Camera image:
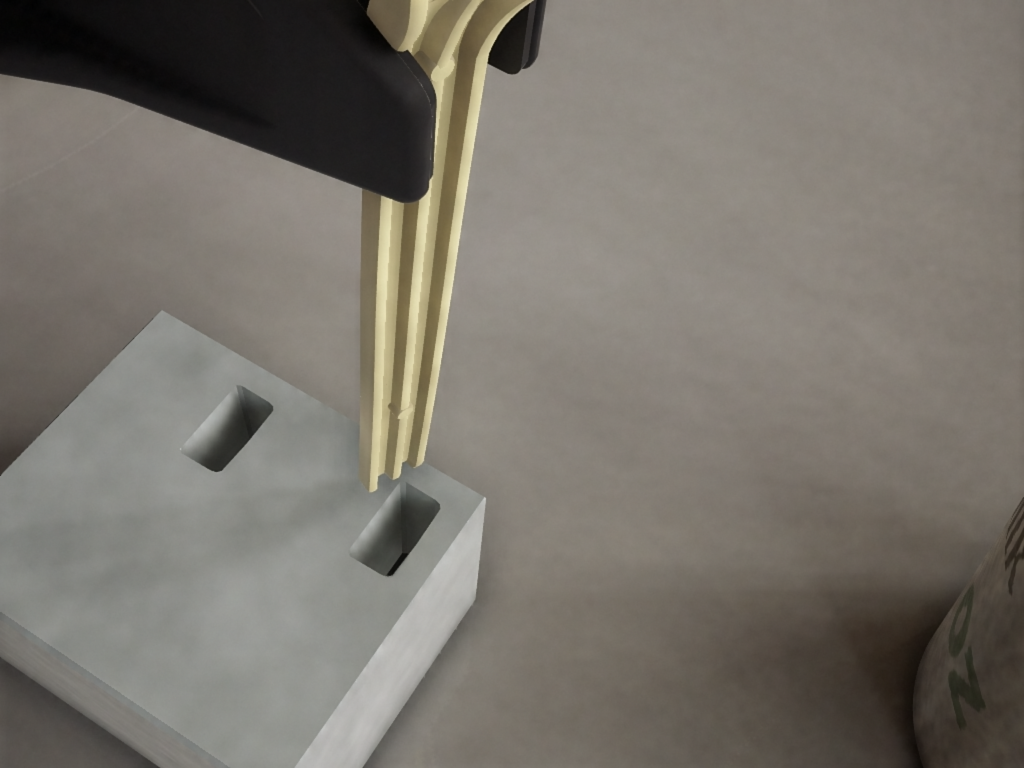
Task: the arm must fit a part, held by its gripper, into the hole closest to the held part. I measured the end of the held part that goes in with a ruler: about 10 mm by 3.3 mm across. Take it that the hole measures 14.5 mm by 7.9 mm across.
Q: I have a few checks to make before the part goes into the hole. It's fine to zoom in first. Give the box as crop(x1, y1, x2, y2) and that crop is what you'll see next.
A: crop(240, 290, 610, 660)
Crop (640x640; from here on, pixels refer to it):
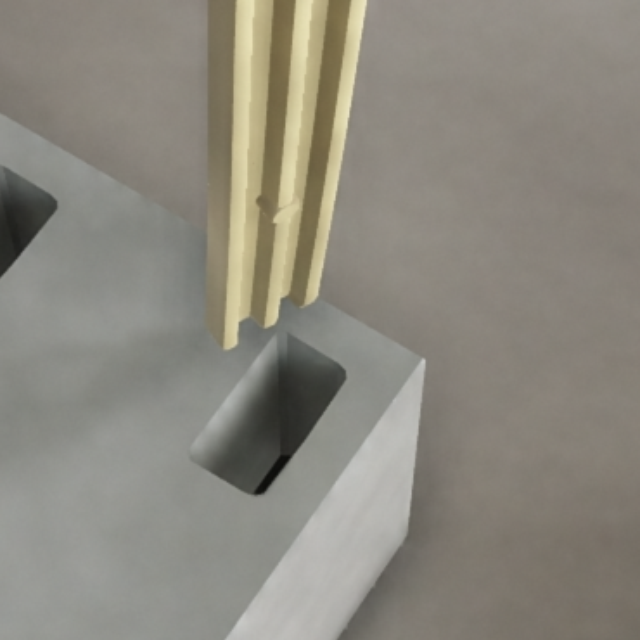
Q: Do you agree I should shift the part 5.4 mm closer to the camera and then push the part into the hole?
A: No. Tilt the part's top 3 degrees left and 5 degrees farther from the camera, pivoting on its leading end. Turn it 24 degrees counterclockwise, as seen from its top. Then make that move, and guide it straight in.
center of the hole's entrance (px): (270,413)
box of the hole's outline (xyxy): [182, 327, 354, 502]
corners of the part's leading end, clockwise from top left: (202,327), (299,272), (319,301), (222,357)
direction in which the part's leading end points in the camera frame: [-0.13, 0.46, 0.88]
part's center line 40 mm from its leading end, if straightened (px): (249,38)
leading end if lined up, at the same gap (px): (268,372)
